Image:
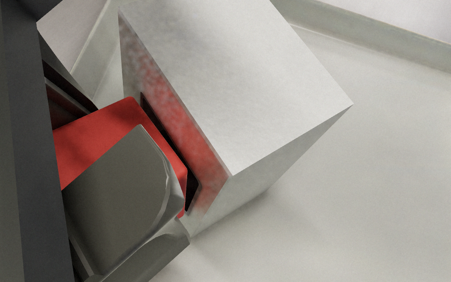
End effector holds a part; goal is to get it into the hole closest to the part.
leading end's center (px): (160, 158)
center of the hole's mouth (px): (166, 159)
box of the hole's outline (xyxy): [142, 96, 199, 212]
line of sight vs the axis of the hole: 76.3 deg
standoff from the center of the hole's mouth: 2.6 mm
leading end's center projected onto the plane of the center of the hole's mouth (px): (166, 154)
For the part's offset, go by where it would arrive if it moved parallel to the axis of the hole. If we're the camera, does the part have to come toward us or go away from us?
away from us
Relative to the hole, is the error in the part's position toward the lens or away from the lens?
Toward the lens
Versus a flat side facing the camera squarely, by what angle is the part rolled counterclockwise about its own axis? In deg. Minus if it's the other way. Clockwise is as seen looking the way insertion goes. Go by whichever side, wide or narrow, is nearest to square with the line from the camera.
26.6
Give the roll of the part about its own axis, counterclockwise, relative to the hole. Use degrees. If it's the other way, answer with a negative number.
9.0
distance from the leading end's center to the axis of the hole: 4.0 mm
